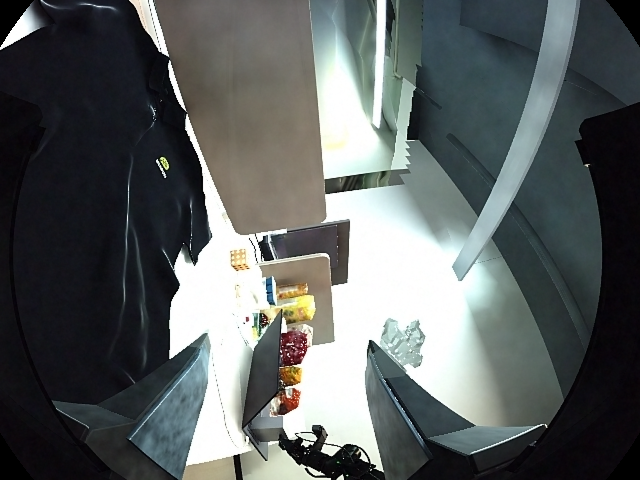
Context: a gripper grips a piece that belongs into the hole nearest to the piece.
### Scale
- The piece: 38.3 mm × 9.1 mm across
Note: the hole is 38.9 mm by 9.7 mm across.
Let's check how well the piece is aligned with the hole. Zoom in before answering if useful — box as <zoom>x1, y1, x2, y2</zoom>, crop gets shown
<zoom>220, 380, 320, 480</zoom>
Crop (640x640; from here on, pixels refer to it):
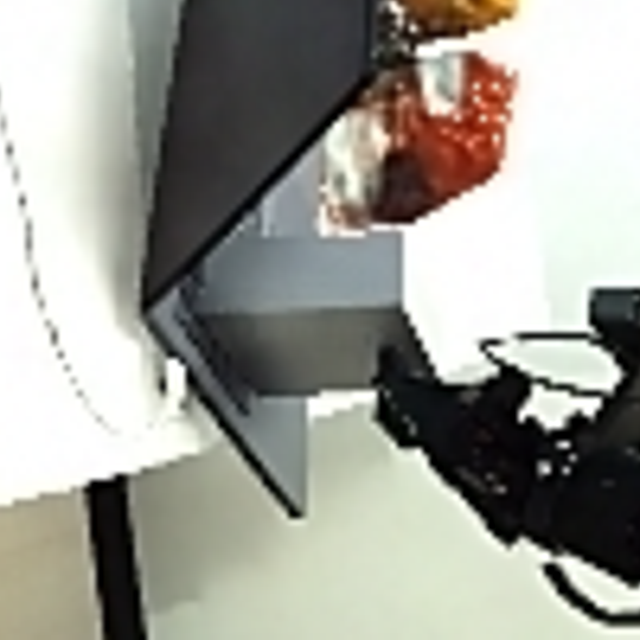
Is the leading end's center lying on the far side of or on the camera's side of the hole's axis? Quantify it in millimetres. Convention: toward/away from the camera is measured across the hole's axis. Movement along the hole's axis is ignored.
Hard to tell from this view: somewhere between 6.0 mm to the camera's side and 23.0 mm to the far side. A closer look or another angle would help.
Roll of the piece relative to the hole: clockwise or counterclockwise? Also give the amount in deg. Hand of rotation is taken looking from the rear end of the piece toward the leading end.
Can't tell exactly from this view: somewhere between 14 deg clockwise and 22 deg counterclockwise. I'd look again from closer, or from another side.
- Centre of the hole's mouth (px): [381, 351]
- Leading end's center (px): [401, 364]
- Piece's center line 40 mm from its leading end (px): [396, 435]
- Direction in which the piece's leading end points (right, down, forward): [-0.03, -0.33, 0.95]
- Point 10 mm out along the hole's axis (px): [380, 369]
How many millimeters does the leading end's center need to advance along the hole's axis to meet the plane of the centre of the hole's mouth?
Hard to tell at this size: probably 0 to 51 mm. A closer look would settle it.
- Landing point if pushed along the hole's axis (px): [401, 359]
